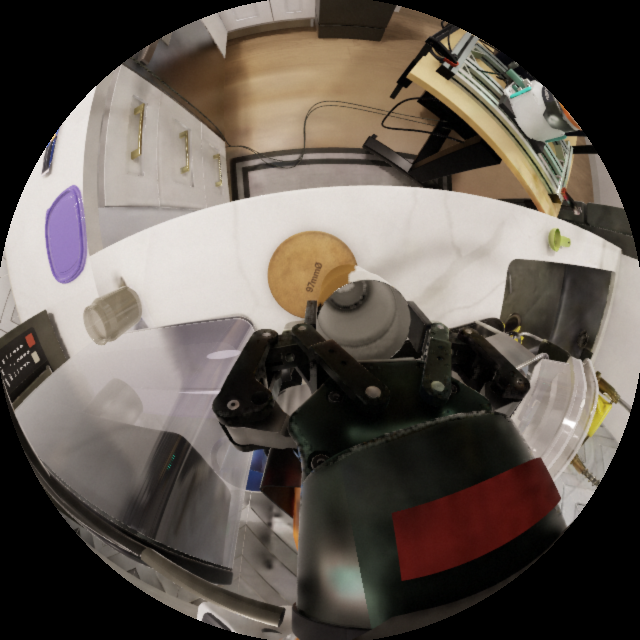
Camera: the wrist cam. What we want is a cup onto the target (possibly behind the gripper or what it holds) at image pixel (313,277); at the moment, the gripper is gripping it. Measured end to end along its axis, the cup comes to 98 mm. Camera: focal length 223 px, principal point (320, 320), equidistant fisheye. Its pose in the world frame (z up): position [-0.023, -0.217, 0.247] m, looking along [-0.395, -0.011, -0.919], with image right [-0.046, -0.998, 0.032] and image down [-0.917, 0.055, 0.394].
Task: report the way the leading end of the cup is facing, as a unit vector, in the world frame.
[0.01, -0.01, -1.00]
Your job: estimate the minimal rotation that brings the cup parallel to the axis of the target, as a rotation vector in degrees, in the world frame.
[1, 1, 0]
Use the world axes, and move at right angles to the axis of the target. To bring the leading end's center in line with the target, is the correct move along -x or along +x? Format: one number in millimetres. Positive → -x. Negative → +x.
-13.5
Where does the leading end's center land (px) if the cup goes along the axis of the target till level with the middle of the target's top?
(346, 287)
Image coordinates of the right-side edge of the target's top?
(358, 277)
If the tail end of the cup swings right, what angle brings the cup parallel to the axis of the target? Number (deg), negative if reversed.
0.7
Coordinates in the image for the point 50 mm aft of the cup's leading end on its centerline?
(354, 304)
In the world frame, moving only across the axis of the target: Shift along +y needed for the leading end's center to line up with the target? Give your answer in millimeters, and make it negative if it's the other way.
35.6
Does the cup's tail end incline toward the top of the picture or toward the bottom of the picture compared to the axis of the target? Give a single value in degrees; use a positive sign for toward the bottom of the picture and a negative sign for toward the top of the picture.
0.7
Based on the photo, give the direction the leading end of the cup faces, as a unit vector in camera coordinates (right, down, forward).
[-0.02, -0.40, 0.91]
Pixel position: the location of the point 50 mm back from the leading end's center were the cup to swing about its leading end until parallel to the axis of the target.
(354, 303)
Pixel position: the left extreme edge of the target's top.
(267, 278)
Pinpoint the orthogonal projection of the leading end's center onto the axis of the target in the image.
(313, 277)
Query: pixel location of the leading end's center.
(346, 288)
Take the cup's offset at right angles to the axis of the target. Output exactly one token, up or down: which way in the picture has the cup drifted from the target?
down
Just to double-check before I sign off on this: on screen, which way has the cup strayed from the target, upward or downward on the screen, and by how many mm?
Downward, 11.8 mm
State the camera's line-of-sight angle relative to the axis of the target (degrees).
12.2°
